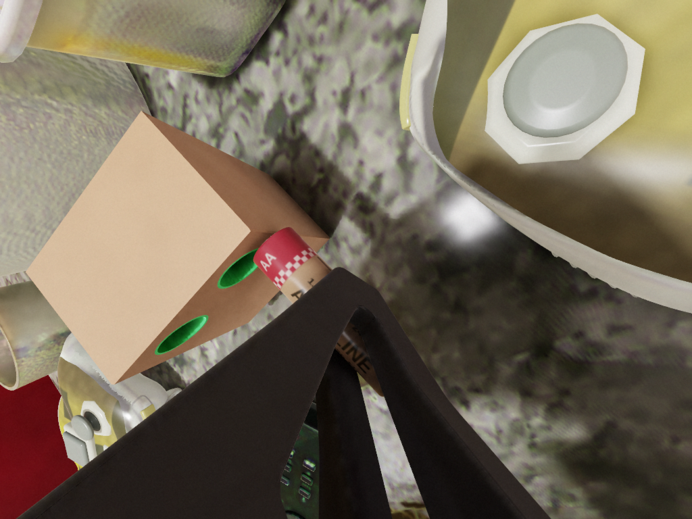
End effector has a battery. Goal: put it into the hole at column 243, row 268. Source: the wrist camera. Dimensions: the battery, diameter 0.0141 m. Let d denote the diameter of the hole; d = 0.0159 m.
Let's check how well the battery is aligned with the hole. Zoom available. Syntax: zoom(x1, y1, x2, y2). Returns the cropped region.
zoom(160, 130, 440, 410)
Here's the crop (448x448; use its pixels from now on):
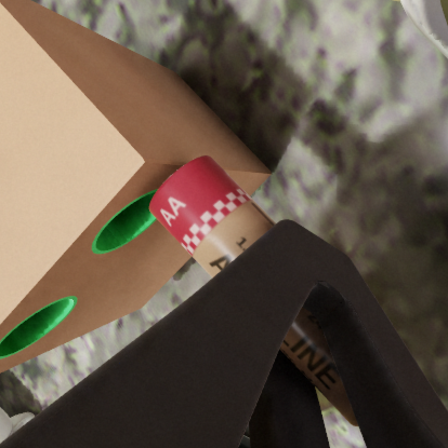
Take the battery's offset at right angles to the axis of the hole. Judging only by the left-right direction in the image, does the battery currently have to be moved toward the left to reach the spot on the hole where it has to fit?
Yes
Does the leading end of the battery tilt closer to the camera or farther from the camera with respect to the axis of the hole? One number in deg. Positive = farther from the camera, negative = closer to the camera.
-0.9
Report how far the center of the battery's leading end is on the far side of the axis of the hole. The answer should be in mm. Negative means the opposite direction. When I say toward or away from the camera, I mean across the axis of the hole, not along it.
-7
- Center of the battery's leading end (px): (176, 179)
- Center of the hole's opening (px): (133, 221)
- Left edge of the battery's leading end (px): (144, 205)
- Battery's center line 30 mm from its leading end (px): (296, 303)
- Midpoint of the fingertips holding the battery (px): (285, 270)
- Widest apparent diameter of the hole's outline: 90 px
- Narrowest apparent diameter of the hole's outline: 28 px
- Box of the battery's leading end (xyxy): [143, 149, 206, 207]
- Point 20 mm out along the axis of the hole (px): (205, 301)
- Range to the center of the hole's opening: 9.3 cm
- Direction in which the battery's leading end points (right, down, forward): [-0.70, -0.71, 0.10]
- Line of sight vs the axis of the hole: 71.4 degrees
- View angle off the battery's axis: 71.7 degrees
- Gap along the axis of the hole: 1 mm
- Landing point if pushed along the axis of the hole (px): (170, 173)
